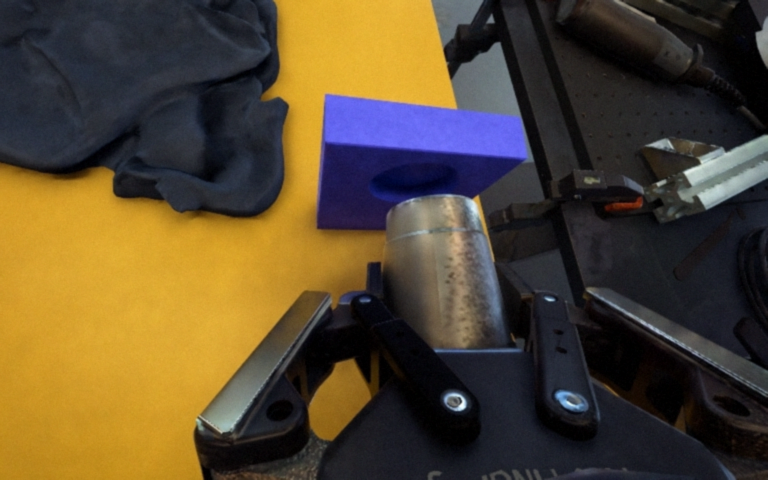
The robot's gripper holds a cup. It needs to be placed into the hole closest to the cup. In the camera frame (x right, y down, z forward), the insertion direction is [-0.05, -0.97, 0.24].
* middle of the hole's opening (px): (414, 185)
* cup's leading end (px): (430, 210)
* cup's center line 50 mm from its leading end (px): (439, 304)
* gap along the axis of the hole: 16 mm
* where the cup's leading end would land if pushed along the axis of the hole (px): (428, 182)
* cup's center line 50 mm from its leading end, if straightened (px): (439, 304)
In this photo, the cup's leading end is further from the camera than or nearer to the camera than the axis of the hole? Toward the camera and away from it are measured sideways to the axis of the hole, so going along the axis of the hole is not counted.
nearer
